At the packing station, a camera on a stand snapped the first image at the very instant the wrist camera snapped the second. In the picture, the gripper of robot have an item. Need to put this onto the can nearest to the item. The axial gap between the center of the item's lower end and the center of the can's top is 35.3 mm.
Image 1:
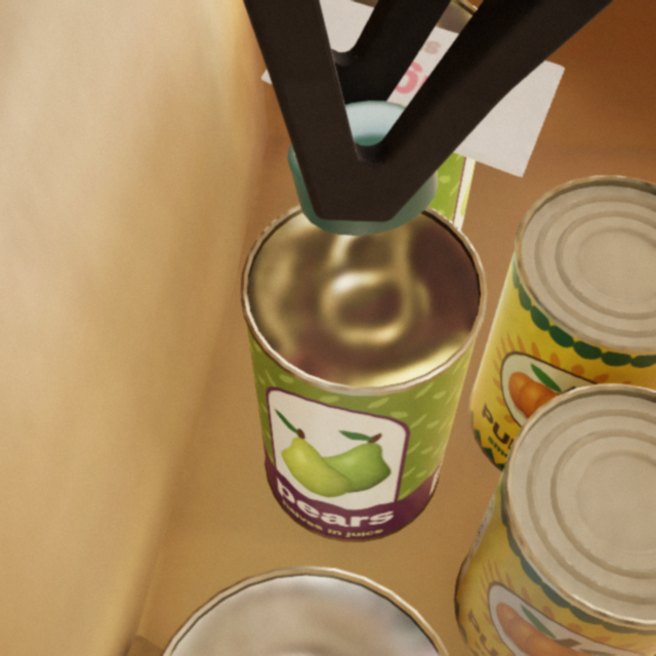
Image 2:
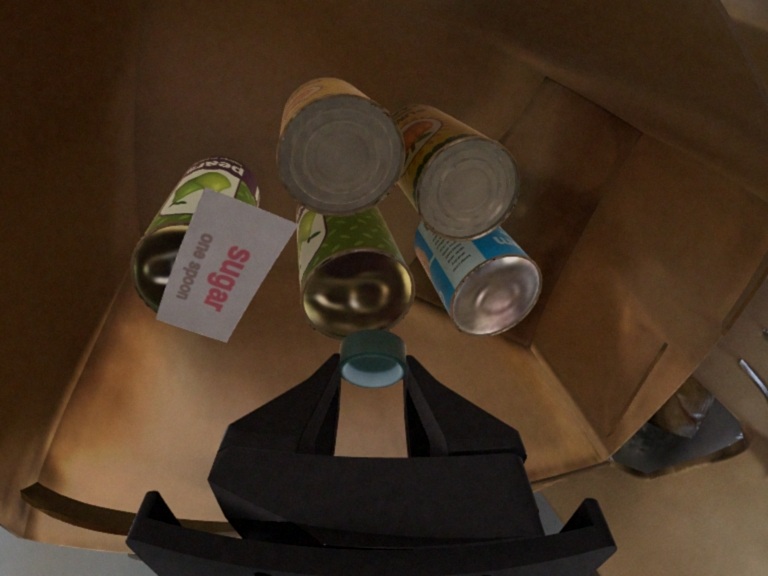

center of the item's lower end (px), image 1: (368, 188)
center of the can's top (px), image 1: (363, 287)
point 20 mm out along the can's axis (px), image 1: (366, 234)
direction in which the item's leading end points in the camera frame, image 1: [0.19, 0.67, 0.72]
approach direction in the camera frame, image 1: [0.00, 0.53, 0.85]
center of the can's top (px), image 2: (358, 297)
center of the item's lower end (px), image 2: (373, 349)
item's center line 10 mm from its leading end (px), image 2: (372, 369)
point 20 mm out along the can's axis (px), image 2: (365, 324)
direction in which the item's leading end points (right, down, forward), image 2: [0.00, -0.72, 0.69]
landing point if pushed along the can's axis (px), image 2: (359, 298)
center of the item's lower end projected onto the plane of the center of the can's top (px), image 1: (362, 289)
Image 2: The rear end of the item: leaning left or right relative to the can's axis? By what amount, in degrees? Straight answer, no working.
left, 14°
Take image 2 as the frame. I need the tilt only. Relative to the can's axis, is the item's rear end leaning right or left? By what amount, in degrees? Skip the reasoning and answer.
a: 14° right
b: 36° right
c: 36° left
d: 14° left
d
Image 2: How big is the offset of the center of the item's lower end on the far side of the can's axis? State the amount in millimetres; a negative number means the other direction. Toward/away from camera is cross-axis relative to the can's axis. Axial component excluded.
0.4
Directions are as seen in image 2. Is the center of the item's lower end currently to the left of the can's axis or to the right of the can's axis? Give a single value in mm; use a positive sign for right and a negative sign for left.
0.2
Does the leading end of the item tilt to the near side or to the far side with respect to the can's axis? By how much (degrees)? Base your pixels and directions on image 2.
near side, 7°
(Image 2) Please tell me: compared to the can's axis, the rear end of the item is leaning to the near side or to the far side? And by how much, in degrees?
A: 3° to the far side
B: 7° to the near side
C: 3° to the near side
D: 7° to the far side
D
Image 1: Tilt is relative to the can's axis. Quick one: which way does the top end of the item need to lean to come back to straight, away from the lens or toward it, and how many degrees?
Toward the lens, 10°
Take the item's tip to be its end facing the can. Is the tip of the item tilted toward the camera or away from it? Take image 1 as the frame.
toward
